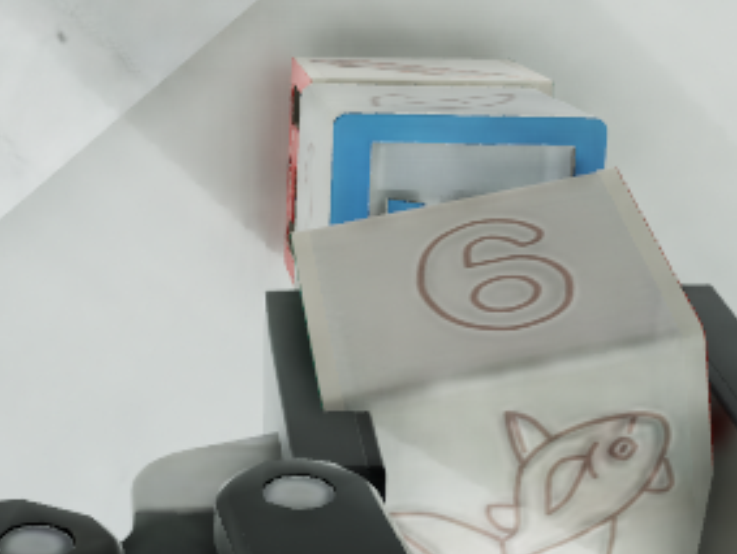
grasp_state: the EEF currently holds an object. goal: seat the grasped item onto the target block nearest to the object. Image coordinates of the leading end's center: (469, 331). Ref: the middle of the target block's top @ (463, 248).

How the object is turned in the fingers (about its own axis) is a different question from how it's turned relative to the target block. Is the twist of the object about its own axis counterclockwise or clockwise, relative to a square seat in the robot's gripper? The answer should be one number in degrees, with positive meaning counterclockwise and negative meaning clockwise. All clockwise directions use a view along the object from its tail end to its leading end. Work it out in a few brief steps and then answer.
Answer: Across its leading end, its midline runs from (315, 361) to (626, 301)
Square in the fingers, that would run from (313, 335) to (625, 328)
So it's rolled about 11° counterclockwise
Final answer: +11
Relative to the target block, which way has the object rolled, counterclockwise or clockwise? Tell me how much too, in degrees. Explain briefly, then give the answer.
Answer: Across its leading end, its midline runs from (315, 361) to (626, 301)
Matched to the target block, that would run from (313, 330) to (625, 333)
So it's rolled about 14° counterclockwise
Final answer: Counterclockwise, 14 degrees
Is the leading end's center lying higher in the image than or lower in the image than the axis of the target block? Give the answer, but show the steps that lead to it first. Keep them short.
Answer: Leading end at (469, 331), target block at (463, 248)
Gap along the axis ≈ 26.5 mm
Pushed straight on, it lands at (423, 273)
Its miss has a component of 24.4 px down in the image
Scale that way ≈ 8.95 px/mm
Offset = 24.4 / 8.95 = 2.7 mm
Final answer: Lower
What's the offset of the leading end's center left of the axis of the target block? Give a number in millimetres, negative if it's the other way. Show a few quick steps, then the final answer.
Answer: Leading end at (469, 331), target block at (463, 248)
Gap along the axis ≈ 26.5 mm
Pushed straight on, it lands at (423, 273)
Its miss has a component of 39.4 px left
Scale that way ≈ 9.11 px/mm
Offset = 39.4 / 9.11 = 4.3 mm
Final answer: +4.3
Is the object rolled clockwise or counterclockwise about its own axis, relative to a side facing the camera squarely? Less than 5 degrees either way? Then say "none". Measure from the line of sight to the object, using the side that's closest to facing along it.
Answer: Clockwise
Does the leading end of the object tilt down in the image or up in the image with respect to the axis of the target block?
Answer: Up
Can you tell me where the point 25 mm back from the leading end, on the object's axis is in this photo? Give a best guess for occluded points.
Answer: (521, 484)
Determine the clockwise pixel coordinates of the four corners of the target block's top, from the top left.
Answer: (333, 112), (612, 116), (588, 380), (320, 375)
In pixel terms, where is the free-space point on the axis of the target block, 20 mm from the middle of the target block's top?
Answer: (501, 288)
